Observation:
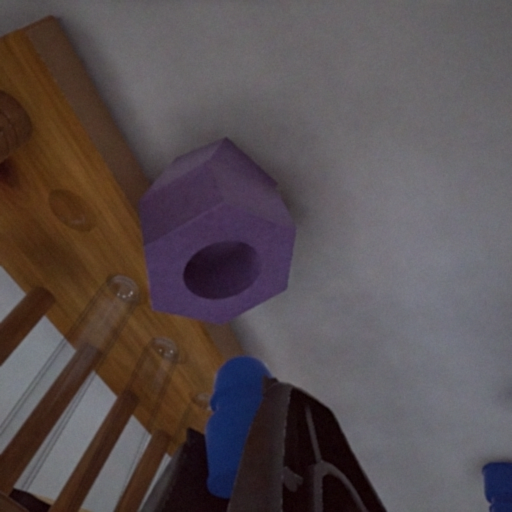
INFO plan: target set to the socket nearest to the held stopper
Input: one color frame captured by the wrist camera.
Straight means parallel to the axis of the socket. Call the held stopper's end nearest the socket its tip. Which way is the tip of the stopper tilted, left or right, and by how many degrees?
Right, 5 degrees
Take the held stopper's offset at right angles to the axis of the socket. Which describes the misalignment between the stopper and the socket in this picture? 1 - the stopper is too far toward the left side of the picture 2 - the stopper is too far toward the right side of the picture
1
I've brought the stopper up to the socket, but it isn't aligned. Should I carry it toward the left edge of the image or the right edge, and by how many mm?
The right edge, 2.1 mm
